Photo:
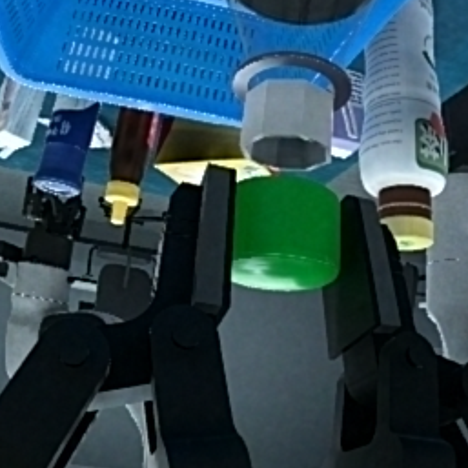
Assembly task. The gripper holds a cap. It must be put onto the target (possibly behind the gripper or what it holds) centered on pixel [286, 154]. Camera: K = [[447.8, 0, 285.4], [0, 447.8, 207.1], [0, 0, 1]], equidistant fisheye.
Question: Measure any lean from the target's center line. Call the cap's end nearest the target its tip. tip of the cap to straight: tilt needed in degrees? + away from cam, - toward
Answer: -9°
